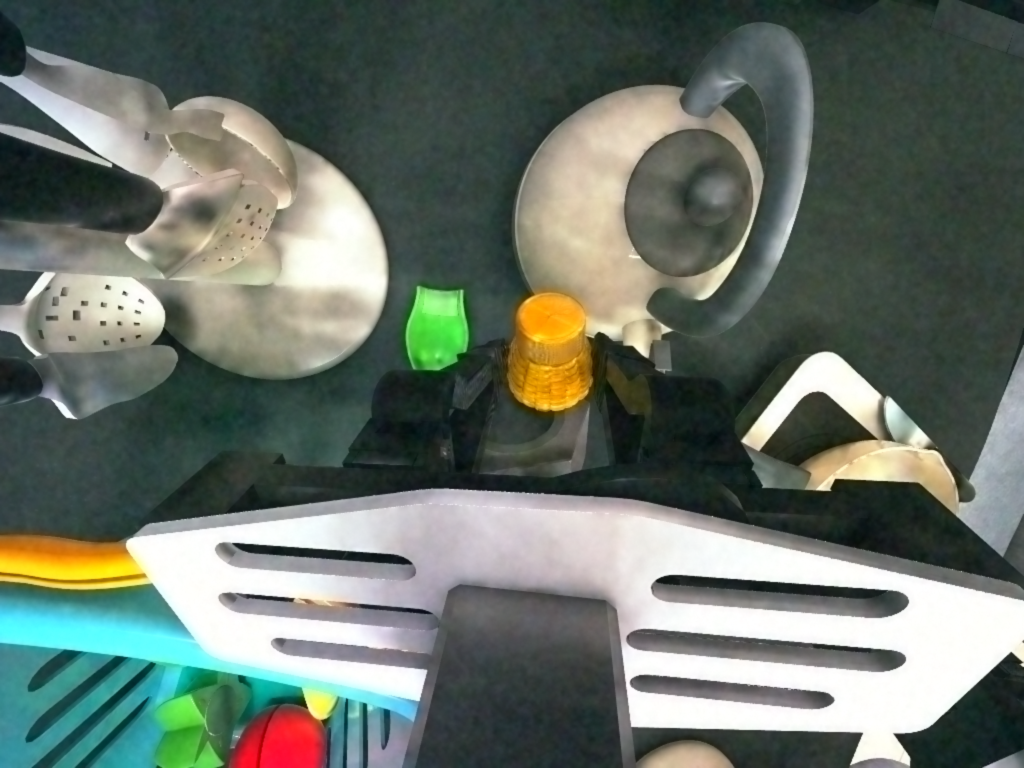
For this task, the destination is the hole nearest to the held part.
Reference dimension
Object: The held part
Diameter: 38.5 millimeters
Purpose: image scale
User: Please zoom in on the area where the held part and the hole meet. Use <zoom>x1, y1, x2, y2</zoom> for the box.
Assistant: <zoom>420, 260, 670, 510</zoom>
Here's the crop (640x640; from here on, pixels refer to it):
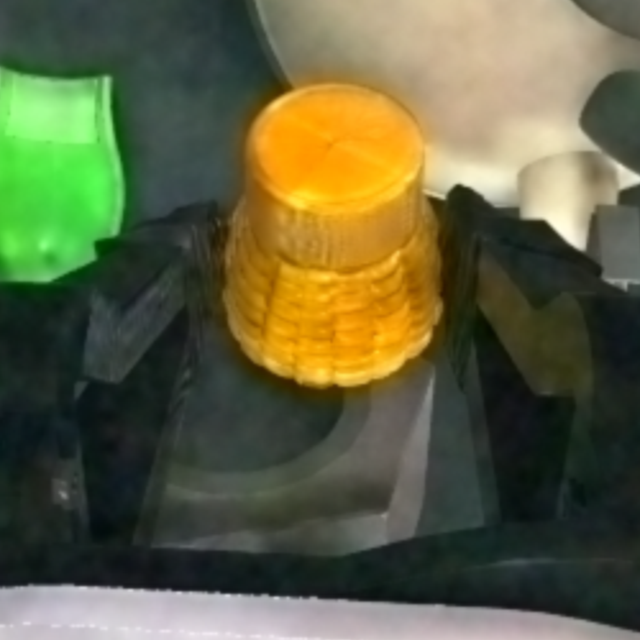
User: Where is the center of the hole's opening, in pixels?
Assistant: (236, 393)
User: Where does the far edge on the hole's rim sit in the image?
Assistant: (237, 326)
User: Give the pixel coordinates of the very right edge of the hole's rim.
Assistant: (344, 390)
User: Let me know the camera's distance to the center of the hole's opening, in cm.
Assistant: 19.6 cm
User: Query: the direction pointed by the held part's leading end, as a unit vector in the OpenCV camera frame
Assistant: [0.07, 0.56, 0.83]
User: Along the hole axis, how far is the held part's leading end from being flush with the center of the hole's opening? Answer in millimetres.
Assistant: 23.5 mm
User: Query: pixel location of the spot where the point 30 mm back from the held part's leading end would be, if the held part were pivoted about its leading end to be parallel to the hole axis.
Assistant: (333, 146)
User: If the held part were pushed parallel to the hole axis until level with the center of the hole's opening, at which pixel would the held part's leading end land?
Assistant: (331, 396)
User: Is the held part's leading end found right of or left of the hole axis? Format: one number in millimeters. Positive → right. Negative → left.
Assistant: 18.3
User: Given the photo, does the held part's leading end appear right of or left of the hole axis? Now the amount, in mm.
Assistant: Right, 18.3 mm
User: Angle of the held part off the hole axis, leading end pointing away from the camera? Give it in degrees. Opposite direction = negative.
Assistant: 18
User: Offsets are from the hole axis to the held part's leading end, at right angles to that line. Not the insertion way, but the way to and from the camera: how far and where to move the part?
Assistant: 1.6 mm farther from the camera
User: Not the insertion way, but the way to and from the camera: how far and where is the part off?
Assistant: 1.6 mm too close to the camera
